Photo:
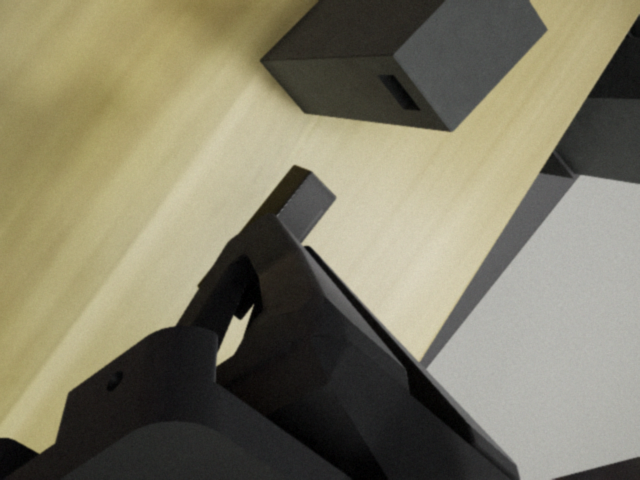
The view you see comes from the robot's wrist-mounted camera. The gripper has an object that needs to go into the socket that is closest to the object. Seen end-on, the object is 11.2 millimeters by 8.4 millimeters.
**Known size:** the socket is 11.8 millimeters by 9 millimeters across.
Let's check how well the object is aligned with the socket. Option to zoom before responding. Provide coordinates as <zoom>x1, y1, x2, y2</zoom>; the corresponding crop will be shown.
<zoom>260, 50, 460, 250</zoom>
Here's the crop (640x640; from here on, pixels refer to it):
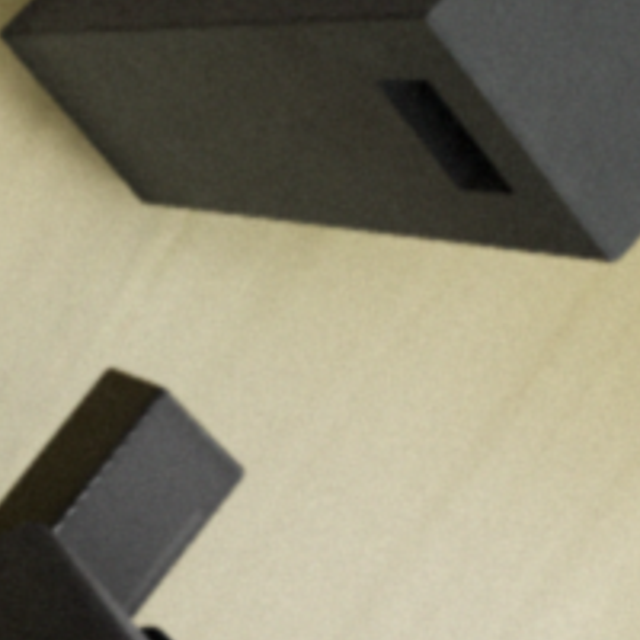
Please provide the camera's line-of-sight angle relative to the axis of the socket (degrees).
70°
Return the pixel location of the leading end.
(178, 418)
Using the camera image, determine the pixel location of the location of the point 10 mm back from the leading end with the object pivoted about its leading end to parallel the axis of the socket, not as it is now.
(90, 510)
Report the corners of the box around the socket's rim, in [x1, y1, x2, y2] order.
[372, 79, 516, 194]
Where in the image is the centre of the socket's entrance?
(443, 136)
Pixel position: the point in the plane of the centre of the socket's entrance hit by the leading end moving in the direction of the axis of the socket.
(438, 147)
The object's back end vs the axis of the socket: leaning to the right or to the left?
right
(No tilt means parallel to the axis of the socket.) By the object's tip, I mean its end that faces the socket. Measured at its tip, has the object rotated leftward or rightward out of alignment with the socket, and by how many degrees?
Leftward, 5°
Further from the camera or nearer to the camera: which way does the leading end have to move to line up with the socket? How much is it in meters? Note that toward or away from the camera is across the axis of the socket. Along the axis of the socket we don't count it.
nearer, 0.003 m
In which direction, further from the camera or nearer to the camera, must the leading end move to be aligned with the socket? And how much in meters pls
nearer, 0.003 m
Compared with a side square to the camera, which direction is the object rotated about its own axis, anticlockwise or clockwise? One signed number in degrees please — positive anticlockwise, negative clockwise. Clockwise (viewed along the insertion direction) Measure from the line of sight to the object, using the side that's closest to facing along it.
-33
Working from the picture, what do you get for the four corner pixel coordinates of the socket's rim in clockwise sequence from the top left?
(372, 79), (427, 79), (516, 194), (459, 189)
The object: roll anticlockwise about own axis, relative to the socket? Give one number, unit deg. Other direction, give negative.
-11
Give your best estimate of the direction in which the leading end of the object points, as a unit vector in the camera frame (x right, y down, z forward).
[0.61, -0.78, 0.14]
